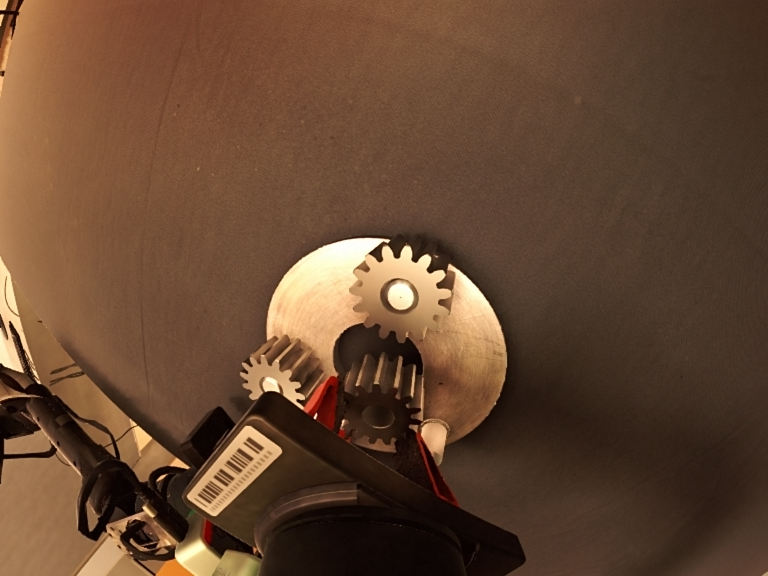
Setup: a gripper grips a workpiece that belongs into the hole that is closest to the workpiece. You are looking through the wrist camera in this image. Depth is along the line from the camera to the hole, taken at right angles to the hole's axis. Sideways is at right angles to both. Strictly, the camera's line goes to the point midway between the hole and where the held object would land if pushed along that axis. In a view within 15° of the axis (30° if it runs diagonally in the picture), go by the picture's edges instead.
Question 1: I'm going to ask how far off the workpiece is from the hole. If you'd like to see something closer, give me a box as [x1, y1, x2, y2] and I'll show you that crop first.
[310, 300, 510, 500]
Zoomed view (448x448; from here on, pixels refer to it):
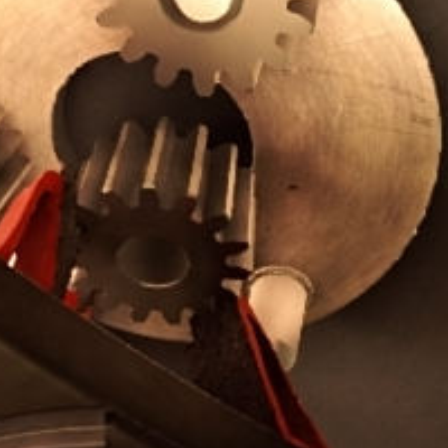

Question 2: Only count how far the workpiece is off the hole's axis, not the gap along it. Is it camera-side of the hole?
No.

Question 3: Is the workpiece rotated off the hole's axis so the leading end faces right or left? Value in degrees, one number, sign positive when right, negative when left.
-7

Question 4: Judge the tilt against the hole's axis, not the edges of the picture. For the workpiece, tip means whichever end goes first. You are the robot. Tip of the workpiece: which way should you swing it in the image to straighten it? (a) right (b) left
a

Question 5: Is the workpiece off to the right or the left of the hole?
It's off to the right.

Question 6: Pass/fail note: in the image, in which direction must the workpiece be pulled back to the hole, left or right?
Left
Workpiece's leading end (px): (167, 189)
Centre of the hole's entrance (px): (148, 145)
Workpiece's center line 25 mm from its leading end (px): (152, 261)
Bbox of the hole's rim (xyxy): [51, 51, 253, 226]
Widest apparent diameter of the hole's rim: 209 px
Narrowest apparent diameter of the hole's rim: 166 px
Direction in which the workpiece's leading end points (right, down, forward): [0.13, -0.38, 0.92]
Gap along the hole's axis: 5 mm
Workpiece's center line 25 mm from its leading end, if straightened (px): (139, 256)
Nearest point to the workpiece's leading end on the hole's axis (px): (143, 156)
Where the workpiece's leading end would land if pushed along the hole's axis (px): (172, 178)
